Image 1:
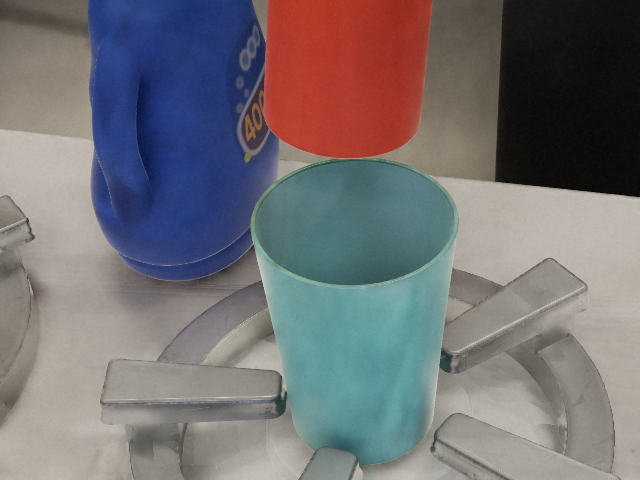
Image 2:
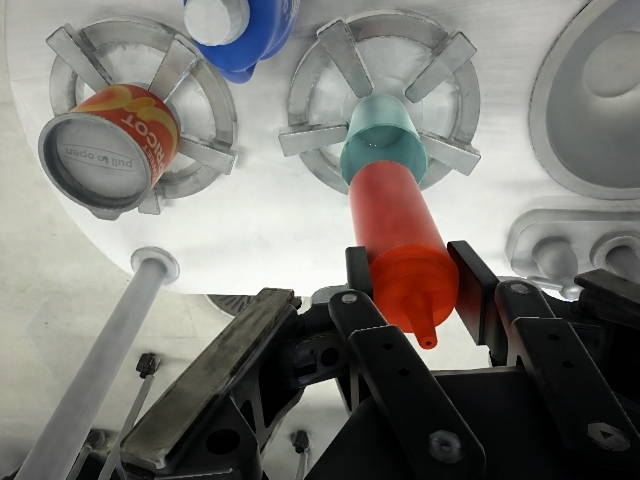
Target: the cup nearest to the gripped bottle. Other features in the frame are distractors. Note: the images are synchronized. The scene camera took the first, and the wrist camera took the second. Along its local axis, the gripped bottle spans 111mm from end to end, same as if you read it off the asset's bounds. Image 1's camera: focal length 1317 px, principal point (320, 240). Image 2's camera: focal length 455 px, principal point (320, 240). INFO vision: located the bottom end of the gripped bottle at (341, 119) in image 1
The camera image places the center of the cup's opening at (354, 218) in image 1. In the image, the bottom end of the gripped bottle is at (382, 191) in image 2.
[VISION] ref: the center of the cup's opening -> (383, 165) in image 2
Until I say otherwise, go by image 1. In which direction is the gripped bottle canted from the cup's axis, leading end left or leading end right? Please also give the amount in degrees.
Left, 6 degrees
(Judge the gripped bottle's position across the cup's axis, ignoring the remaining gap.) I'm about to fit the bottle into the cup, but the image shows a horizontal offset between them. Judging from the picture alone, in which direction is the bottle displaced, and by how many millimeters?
Left, 1.9 mm.
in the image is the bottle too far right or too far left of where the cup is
too far left
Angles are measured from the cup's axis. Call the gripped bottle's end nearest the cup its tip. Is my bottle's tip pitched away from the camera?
No.
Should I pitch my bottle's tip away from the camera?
Yes.
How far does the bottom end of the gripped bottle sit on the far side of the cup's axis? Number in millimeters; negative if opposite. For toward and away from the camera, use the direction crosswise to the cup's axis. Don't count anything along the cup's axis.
-0.4
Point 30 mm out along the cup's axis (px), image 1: (350, 113)
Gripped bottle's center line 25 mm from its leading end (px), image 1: (348, 17)
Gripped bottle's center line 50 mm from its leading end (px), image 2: (397, 240)
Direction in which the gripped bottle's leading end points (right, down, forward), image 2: [-0.01, -0.50, 0.86]
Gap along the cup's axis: 29.0 mm
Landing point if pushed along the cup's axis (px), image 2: (380, 166)
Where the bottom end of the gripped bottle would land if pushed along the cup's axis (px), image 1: (346, 220)
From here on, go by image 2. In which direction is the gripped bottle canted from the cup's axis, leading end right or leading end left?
Left
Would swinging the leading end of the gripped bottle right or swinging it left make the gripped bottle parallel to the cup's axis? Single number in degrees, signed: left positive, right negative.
-5
